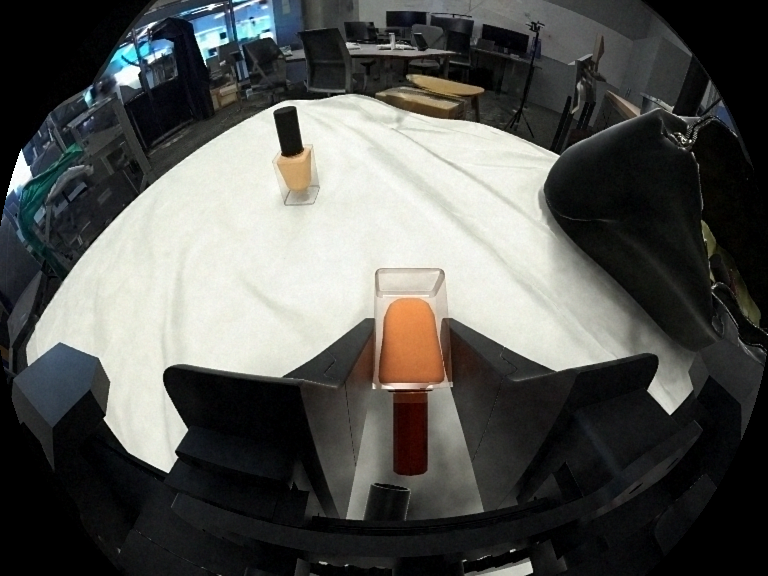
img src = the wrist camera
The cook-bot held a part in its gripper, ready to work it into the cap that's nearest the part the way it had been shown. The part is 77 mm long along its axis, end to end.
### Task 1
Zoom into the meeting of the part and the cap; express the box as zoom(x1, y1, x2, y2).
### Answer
zoom(310, 330, 510, 530)
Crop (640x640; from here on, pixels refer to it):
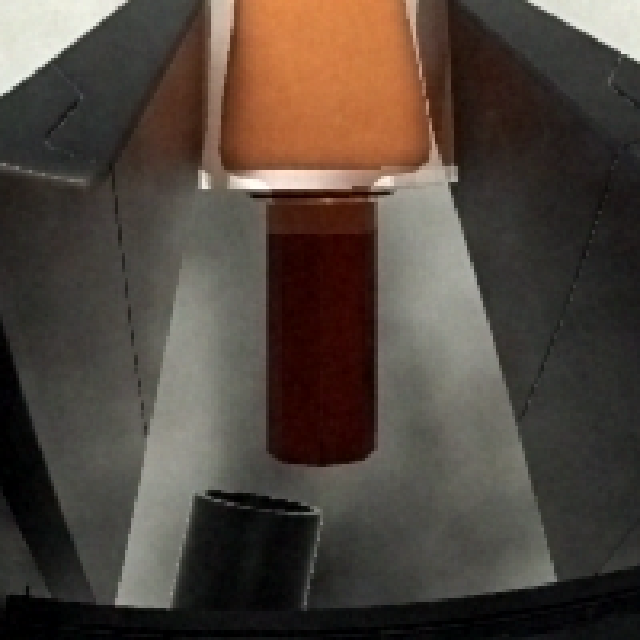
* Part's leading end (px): (321, 451)
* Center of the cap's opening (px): (258, 501)
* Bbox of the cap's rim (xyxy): [203, 490, 314, 512]
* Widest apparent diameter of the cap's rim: 112 px
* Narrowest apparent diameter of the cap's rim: 13 px
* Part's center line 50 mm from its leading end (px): (318, 44)
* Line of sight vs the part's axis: 73°
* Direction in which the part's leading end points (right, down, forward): [0.00, 0.93, -0.37]
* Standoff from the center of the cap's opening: 8.8 mm
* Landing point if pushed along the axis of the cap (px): (308, 519)
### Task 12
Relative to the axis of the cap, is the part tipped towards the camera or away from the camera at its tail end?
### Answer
Towards
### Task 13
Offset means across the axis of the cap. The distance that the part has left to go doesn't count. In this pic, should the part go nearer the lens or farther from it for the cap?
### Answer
Farther
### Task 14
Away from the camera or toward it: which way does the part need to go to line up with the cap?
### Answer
away
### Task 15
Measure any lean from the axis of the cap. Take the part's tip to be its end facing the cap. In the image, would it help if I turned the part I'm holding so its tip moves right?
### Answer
No
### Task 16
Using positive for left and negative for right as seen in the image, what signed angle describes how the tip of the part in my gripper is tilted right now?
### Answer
-9°
